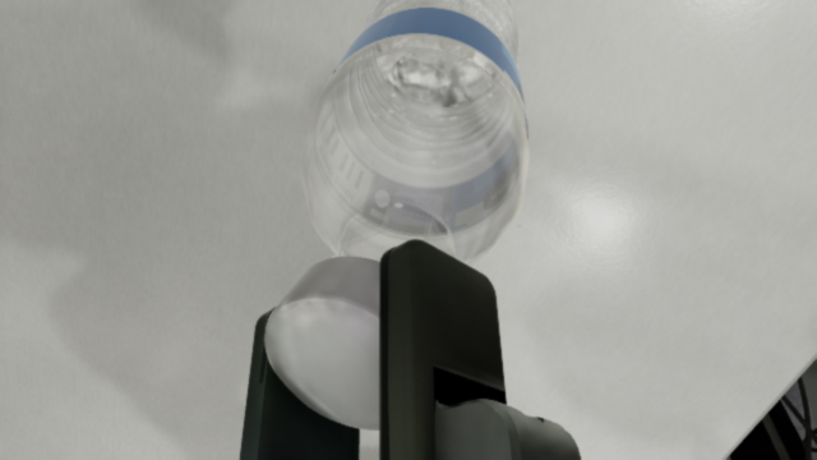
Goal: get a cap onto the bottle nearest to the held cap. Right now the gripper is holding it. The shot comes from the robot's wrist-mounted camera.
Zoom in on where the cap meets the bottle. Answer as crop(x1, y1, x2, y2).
crop(270, 100, 580, 410)
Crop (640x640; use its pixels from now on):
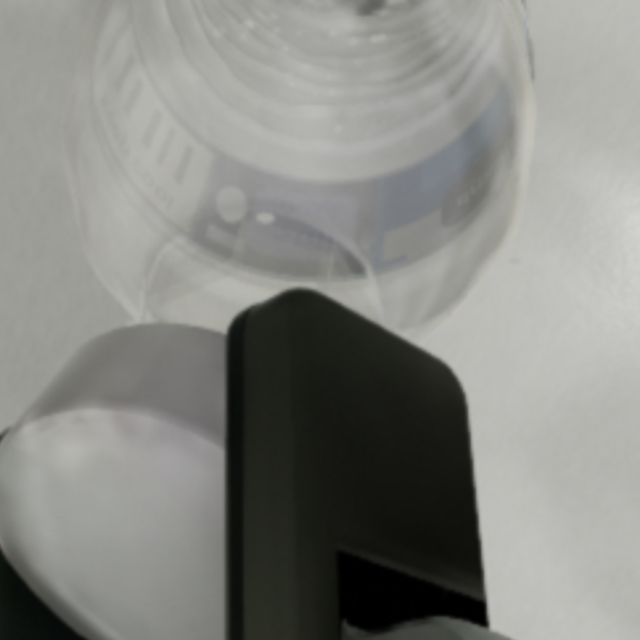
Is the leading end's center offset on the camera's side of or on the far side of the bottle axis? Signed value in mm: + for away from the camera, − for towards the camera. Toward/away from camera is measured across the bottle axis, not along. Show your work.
Leading end at (206, 458), bottle at (249, 367)
Gap along the axis ≈ 15.9 mm
Pushed straight on, it lands at (231, 350)
Its miss has a component of 12.9 px towards the camera
Scale that way ≈ 8.24 px/mm
Offset = 12.9 / 8.24 = 1.6 mm
Answer: -1.6
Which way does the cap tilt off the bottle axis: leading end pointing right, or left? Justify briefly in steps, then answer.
Leading end at (206, 458)
10 mm back along its center line: (159, 539)
If it were straight, that would be at (186, 541)
The difference has a component of 26.6 px left
At about 12.6 px/mm, that's 26.6 / 12.6 = 2.1 mm
Its rear end leans asin(2.1 / 10) = 12° that way, so its leading end points right
Answer: right
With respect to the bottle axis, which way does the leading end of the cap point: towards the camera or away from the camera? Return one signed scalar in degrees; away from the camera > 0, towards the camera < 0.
-4
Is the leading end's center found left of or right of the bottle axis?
left
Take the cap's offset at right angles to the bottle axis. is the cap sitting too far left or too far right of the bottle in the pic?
too far left
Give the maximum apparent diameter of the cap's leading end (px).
345 px
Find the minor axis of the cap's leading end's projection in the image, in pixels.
236 px
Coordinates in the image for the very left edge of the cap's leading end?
(50, 398)
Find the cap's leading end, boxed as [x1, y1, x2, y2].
[50, 317, 372, 584]
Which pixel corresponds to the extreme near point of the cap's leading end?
(230, 329)
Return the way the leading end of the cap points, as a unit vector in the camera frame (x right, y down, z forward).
[0.32, -0.53, 0.79]
